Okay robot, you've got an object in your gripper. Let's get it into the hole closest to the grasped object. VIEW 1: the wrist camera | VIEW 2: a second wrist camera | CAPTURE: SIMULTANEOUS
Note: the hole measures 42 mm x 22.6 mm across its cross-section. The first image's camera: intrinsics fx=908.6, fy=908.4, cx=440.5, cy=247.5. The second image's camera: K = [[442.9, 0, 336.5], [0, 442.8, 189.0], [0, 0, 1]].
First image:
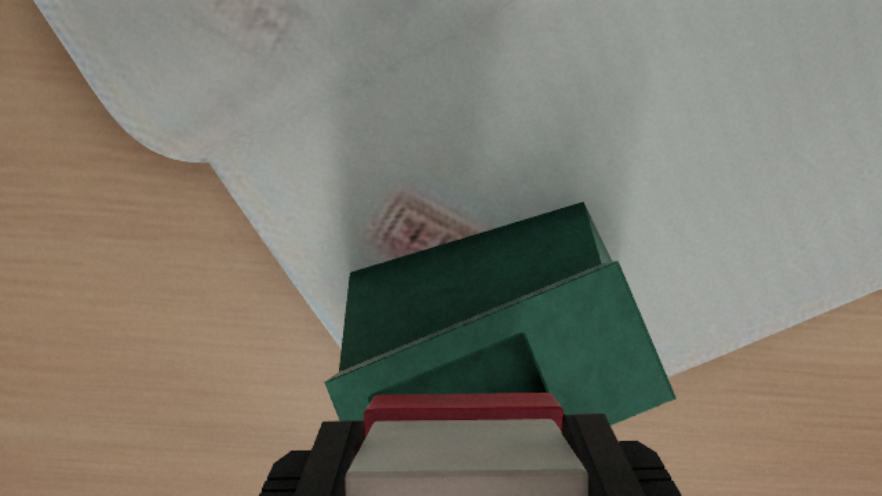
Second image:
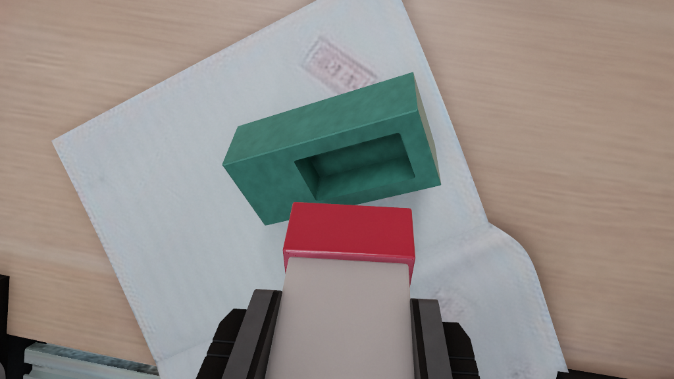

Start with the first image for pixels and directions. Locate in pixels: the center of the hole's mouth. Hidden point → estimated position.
(462, 406)
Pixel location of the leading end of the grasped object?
(463, 436)
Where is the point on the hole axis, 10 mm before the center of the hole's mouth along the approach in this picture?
(462, 412)
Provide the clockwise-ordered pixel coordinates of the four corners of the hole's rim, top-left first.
(366, 396), (524, 331), (559, 416), (401, 482)
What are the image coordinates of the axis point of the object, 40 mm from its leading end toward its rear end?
(465, 480)
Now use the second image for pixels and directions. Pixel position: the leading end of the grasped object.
(351, 224)
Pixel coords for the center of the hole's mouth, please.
(354, 169)
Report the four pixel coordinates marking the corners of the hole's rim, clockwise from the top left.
(293, 161), (399, 132), (415, 177), (316, 201)
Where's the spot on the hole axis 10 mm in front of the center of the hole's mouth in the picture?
(353, 186)
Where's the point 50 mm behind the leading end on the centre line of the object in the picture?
(341, 369)
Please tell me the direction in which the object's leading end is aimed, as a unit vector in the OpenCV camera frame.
[0.07, -0.66, 0.75]
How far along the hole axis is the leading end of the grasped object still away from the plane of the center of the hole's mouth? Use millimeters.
31.1 mm
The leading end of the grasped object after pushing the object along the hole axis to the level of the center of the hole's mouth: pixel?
(354, 164)
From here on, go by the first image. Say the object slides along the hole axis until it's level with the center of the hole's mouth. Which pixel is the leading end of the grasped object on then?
(463, 416)
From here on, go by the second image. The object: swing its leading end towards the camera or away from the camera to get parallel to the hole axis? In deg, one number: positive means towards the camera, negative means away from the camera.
+1.1
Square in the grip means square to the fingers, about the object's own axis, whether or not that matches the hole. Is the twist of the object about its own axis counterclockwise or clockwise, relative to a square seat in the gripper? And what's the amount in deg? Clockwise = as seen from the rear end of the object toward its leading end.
Clockwise, 1.0°
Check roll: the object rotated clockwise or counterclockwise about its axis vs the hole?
Clockwise
